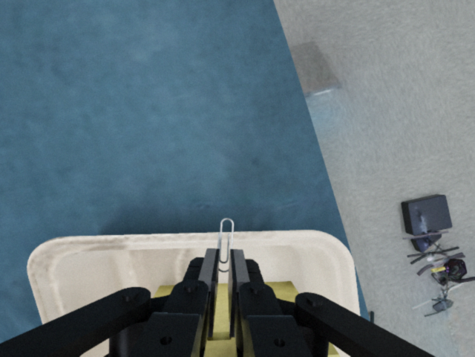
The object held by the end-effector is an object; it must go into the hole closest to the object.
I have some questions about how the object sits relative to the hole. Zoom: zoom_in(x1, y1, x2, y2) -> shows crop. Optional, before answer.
zoom_in(140, 167, 330, 357)
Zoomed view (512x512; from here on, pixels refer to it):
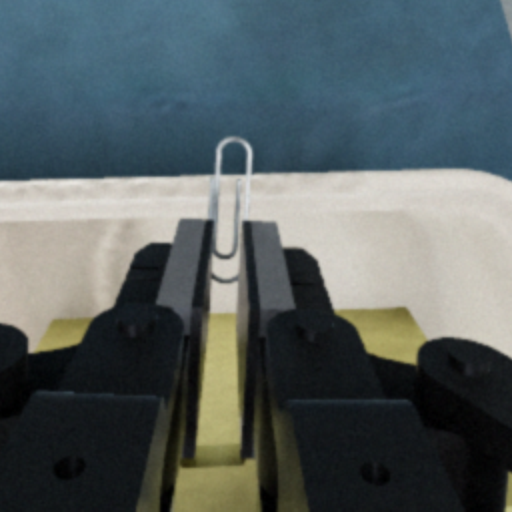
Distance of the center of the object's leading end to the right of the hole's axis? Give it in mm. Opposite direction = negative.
2.6
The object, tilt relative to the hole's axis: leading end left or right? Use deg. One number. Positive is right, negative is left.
-4
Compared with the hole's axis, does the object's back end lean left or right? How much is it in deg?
right, 4 deg
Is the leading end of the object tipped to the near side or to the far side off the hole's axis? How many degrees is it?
far side, 7 deg
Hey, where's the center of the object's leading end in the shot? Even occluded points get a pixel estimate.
[224, 283]
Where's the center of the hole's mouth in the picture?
[212, 455]
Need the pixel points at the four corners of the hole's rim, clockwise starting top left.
[179, 446], [245, 443], [247, 465], [177, 468]
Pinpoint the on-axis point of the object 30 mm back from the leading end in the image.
[233, 136]
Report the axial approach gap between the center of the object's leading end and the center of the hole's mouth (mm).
34.5 mm
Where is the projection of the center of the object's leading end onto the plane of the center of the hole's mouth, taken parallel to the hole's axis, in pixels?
[225, 456]
